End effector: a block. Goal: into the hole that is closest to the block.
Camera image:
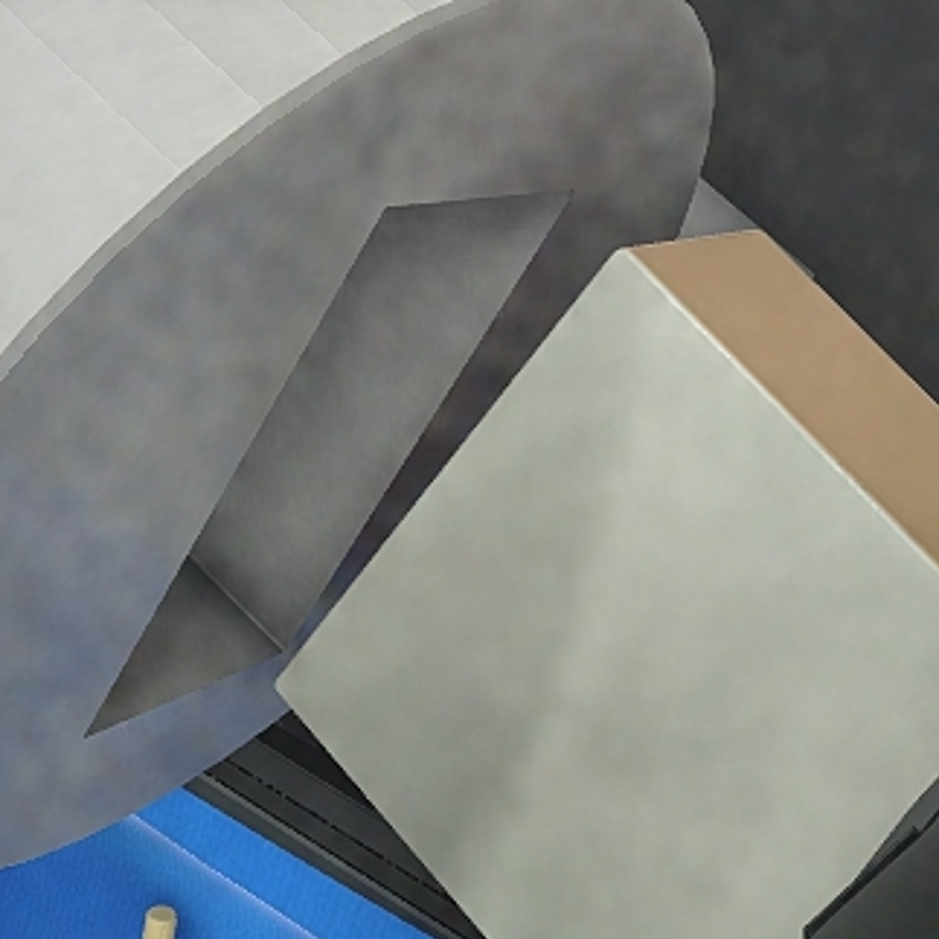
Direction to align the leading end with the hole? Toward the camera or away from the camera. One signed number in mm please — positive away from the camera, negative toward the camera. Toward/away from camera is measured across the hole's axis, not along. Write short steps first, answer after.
Leading end at x=511, y=458, hole at x=326, y=466
Gap along the axis ≈ 10.3 mm
Pushed straight in, it lands at x=438, y=391
Its miss has a component of 28.4 px away from the camera
Scale that way ≈ 3.71 px/mm
Offset = 28.4 / 3.71 = 7.7 mm
So: -7.7
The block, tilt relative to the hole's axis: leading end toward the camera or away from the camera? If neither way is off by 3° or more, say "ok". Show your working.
If it were straight, the block would be seen about 73° from end-on
It's seen about 75° from end-on
Its tail end leans 75 - 73 = 2° away from the camera, so its leading end points toward the camera
So: ok
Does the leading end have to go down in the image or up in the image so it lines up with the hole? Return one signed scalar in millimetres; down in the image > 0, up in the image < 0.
12.8
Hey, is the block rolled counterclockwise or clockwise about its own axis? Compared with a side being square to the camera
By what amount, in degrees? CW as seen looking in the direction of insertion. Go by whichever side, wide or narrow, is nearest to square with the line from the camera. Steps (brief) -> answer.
Across its leading end, its midline runs from x=356, y=648 to x=694, y=233
Square to the camera, that would run from x=282, y=662 to x=738, y=256
So it's rolled about 31° counterclockwise
So: counterclockwise, 31°
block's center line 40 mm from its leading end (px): x=786, y=766
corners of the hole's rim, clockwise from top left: x=385, y=206, x=575, y=189, x=284, y=652, x=81, y=739
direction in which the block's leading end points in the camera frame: [-0.66, -0.73, 0.20]
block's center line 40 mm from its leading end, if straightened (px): x=813, y=739
